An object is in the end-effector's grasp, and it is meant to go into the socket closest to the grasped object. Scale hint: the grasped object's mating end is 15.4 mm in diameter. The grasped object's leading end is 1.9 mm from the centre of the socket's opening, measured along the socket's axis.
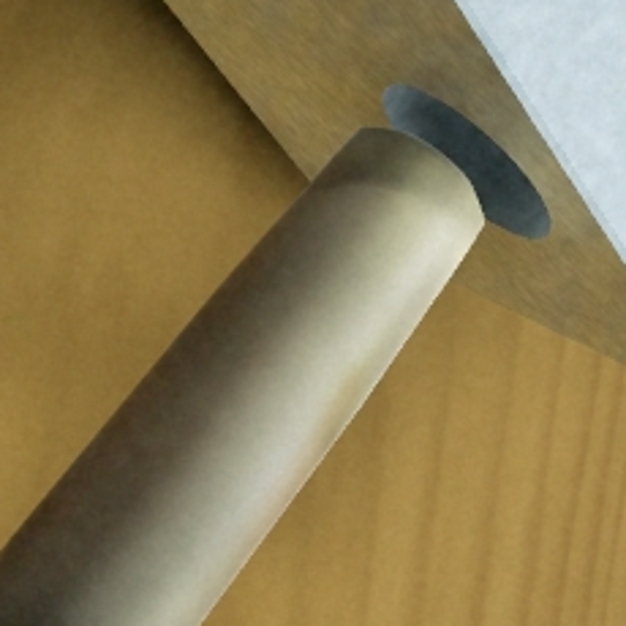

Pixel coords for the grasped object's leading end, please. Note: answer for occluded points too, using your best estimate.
(432, 162)

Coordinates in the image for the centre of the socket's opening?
(464, 163)

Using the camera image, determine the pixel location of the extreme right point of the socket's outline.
(546, 237)

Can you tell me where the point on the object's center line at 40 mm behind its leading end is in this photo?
(137, 540)

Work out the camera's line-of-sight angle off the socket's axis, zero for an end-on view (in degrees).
72°

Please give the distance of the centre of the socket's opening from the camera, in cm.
11.6 cm

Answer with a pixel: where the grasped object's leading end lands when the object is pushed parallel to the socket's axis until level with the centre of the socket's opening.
(446, 147)

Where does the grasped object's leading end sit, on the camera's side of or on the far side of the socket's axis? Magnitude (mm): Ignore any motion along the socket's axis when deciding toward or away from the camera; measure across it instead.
0 mm

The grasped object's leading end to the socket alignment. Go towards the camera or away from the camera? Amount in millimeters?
0 mm

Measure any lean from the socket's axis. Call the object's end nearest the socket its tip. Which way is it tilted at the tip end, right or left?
left

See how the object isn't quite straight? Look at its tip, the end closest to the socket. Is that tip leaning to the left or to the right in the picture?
Left

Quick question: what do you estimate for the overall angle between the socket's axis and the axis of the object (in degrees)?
4°
